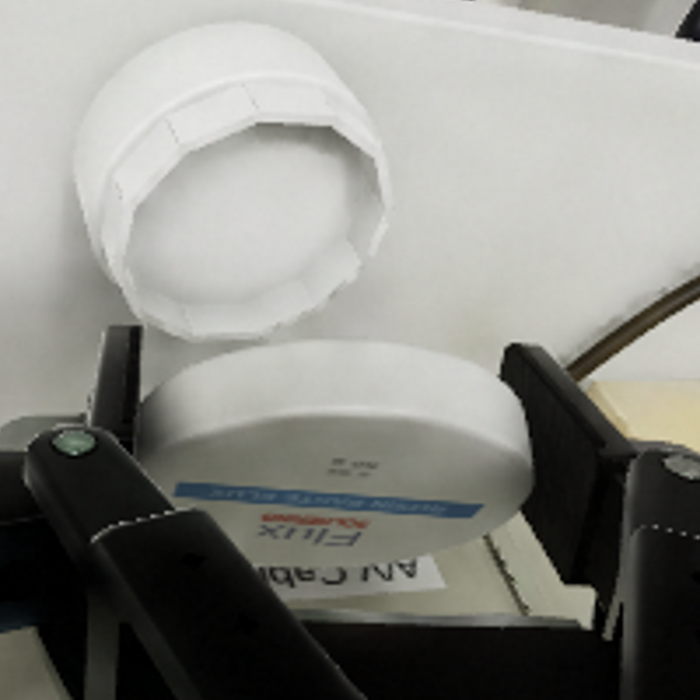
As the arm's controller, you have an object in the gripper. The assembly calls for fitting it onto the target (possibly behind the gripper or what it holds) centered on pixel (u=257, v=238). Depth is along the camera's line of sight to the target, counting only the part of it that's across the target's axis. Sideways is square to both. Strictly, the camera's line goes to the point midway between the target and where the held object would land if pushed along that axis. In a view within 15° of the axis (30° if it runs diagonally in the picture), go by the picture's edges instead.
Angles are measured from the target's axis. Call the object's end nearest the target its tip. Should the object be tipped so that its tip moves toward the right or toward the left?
Its tip should move toward the left.
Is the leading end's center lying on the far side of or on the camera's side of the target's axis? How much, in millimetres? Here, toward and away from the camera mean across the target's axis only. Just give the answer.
5 mm to the far side
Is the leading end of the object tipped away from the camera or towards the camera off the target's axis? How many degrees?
5.3° towards
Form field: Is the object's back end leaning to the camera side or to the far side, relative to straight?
The back end leans 5.3° to the far side.
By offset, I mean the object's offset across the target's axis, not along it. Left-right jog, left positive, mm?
-5 mm
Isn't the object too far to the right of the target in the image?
No
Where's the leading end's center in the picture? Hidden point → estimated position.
(322, 433)
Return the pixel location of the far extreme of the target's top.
(297, 323)
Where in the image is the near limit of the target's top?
(207, 131)
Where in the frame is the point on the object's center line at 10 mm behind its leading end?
(325, 491)
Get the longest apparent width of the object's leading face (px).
393
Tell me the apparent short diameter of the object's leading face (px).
170
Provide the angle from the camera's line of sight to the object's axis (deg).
64.7
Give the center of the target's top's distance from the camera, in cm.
18.3 cm
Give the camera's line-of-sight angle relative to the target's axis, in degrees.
45.1
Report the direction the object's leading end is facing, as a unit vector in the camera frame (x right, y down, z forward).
[0.01, -0.82, 0.57]
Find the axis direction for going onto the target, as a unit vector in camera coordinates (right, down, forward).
[-0.28, -0.66, 0.69]
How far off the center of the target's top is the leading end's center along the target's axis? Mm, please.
43 mm
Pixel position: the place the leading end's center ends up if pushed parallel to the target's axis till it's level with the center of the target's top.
(241, 264)
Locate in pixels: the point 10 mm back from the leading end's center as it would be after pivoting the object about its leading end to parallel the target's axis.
(345, 482)
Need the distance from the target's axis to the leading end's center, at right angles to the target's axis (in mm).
7
